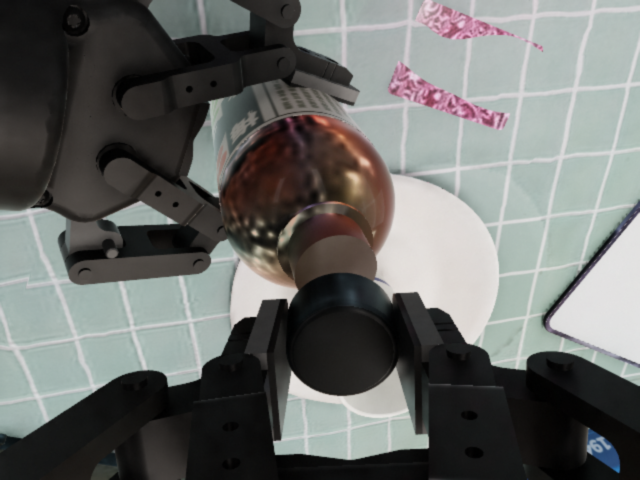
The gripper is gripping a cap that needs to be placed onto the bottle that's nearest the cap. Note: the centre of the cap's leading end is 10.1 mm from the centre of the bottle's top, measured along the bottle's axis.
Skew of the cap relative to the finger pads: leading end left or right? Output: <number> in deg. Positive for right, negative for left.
-1

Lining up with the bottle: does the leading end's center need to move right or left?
Right

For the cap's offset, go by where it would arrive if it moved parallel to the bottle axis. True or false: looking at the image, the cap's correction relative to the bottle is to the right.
True

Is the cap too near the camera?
No

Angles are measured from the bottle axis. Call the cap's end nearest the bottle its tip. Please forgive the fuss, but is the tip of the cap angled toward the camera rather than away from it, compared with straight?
No
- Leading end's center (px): [340, 318]
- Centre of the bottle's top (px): [336, 272]
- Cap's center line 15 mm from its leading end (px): [343, 350]
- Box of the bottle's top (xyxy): [294, 234, 377, 307]
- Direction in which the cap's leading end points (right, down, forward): [-0.01, -0.43, 0.90]
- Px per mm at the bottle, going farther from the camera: 2.8
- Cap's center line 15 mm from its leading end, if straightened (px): [353, 353]
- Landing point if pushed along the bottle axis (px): [332, 298]
